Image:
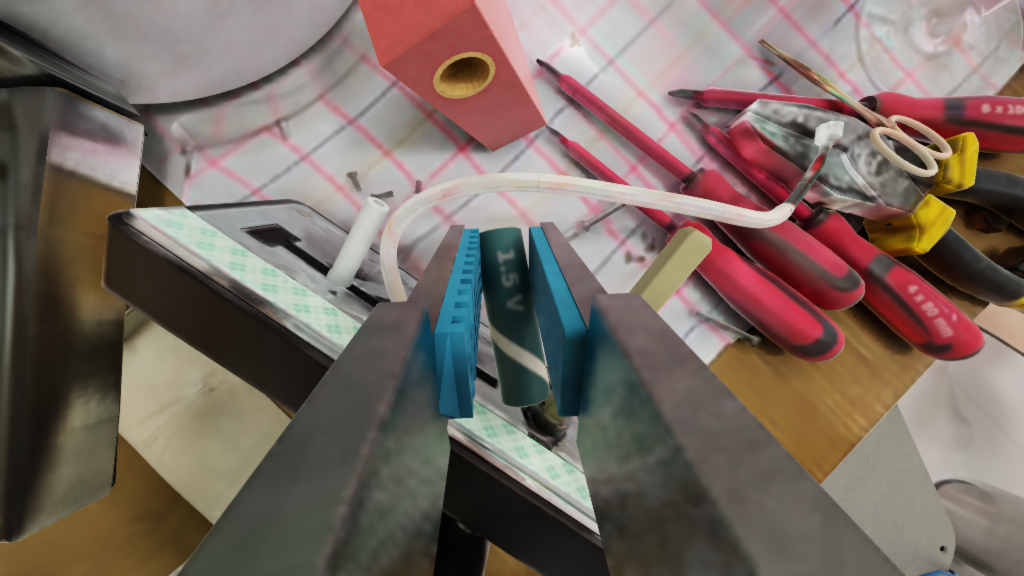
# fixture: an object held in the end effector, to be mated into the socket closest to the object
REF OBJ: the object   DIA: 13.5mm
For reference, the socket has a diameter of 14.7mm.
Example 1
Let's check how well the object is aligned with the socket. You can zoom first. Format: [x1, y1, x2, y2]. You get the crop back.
[290, 0, 760, 470]
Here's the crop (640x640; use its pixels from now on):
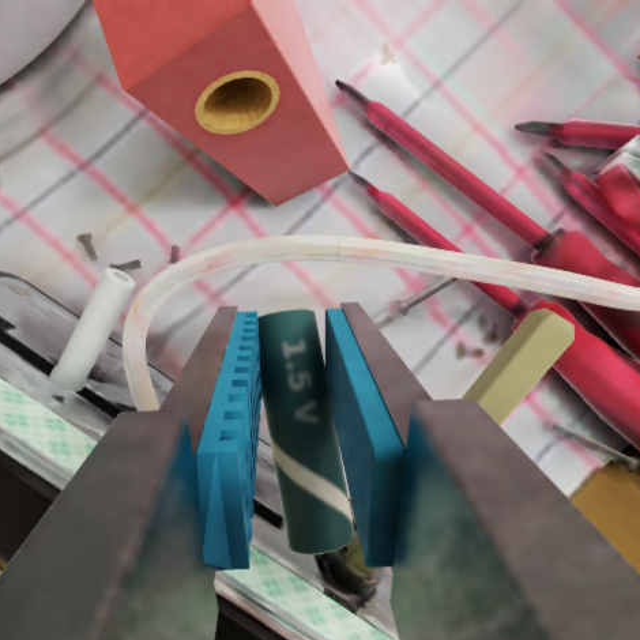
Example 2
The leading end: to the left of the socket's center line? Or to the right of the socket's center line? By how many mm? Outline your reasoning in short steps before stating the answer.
Leading end at [281, 316], socket at [238, 105]
Gap along the axis ≈ 44.5 mm
Pushed straight in, it lands at [213, 107]
Its miss has a component of 24.2 px to the left
Scale that way ≈ 4.9 px/mm
Offset = 24.2 / 4.9 = 4.9 mm
=> 4.9 mm left
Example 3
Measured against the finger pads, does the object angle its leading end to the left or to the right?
Left
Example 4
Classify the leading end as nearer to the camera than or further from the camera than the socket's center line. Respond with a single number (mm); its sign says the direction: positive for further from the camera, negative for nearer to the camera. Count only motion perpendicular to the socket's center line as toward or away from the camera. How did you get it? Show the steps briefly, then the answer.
Leading end at [281, 316], socket at [238, 105]
Gap along the axis ≈ 44.5 mm
Pushed straight in, it lands at [213, 107]
Its miss has a component of 6.6 px nearer to the camera
Scale that way ≈ 3.28 px/mm
Offset = 6.6 / 3.28 = 2.0 mm
=> -2.0
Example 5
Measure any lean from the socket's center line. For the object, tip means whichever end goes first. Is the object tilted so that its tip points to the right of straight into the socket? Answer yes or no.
yes
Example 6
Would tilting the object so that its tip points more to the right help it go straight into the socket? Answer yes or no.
no
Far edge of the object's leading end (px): [284, 322]
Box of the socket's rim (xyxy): [203, 77, 272, 129]
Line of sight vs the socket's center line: 57°
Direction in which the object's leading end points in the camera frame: [-0.18, -0.98, 0.01]
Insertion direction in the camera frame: [-0.31, -0.95, 0.00]
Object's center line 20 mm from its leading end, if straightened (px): [312, 410]
